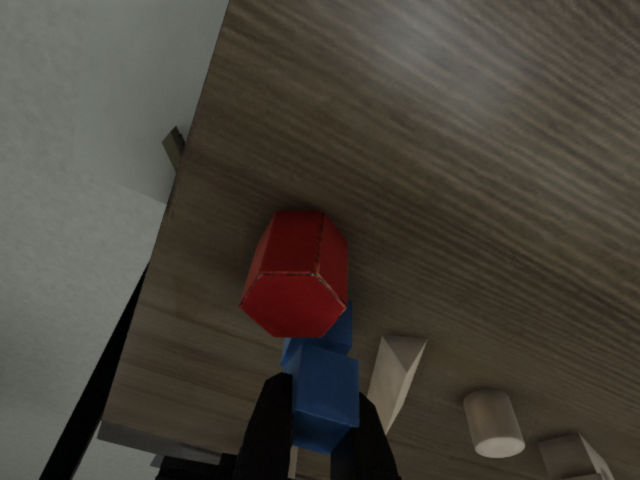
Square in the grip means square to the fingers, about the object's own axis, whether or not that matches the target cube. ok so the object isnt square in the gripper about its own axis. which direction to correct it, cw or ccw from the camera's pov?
ccw
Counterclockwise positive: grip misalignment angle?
-7.5°
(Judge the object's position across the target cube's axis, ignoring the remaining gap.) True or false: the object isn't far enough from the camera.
True
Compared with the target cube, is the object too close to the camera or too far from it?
Too close
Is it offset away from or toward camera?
Toward
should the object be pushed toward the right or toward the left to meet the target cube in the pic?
toward the left
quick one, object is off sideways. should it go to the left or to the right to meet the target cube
to the left
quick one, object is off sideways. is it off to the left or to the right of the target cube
to the right
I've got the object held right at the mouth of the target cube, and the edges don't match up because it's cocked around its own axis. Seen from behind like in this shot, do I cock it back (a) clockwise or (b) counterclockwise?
b
